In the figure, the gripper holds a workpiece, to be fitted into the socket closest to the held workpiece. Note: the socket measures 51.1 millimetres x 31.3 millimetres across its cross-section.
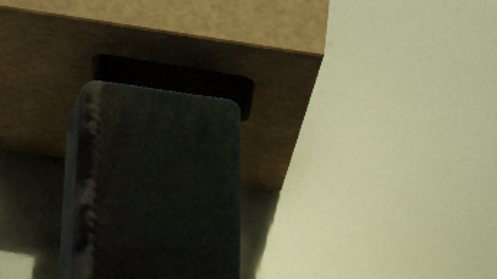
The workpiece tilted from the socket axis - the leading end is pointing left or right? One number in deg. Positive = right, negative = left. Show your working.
Leading end at (153, 103)
50 mm back along its center line: (148, 261)
If it were straight, that would be at (129, 255)
The difference has a component of 20.3 px right
At about 3.46 px/mm, that's 20.3 / 3.46 = 5.9 mm
Its rear end leans asin(5.9 / 50) = 7° that way, so its leading end points left
So: -7

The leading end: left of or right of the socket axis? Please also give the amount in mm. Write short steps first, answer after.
Leading end at (153, 103), socket at (172, 88)
Gap along the axis ≈ 9.8 mm
Pushed straight in, it lands at (157, 75)
Its miss has a component of 16.3 px left
Scale that way ≈ 3.24 px/mm
Offset = 16.3 / 3.24 = 5.0 mm
So: 5.0 mm left

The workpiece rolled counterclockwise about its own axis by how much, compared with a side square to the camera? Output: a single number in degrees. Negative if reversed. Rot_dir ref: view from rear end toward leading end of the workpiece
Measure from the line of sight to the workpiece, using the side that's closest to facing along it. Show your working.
Across its leading end, its midline runs from (78, 94) to (226, 112)
Square to the camera, that would run from (76, 101) to (229, 105)
So it's rolled about 13° clockwise
So: -13

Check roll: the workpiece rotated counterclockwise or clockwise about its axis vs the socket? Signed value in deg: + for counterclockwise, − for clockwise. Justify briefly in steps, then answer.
Across its leading end, its midline runs from (78, 94) to (226, 112)
Matched to the socket, that would run from (76, 99) to (229, 107)
So it's rolled about 11° clockwise
So: -11

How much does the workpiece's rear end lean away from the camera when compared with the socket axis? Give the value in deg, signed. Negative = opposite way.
4

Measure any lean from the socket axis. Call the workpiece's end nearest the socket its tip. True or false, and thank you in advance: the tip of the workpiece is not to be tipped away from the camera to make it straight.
False

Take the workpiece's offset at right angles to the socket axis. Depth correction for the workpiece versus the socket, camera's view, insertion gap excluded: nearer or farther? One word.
farther

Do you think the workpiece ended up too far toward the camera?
Yes
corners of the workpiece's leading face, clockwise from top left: (87, 76), (239, 95), (214, 128), (69, 111)
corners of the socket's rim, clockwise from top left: (92, 52), (259, 77), (247, 123), (89, 99)
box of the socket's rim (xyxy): [89, 52, 259, 123]
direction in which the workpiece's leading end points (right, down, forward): [0.02, -0.90, 0.44]
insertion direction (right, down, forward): [0.14, -0.85, 0.51]
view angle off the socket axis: 62 degrees
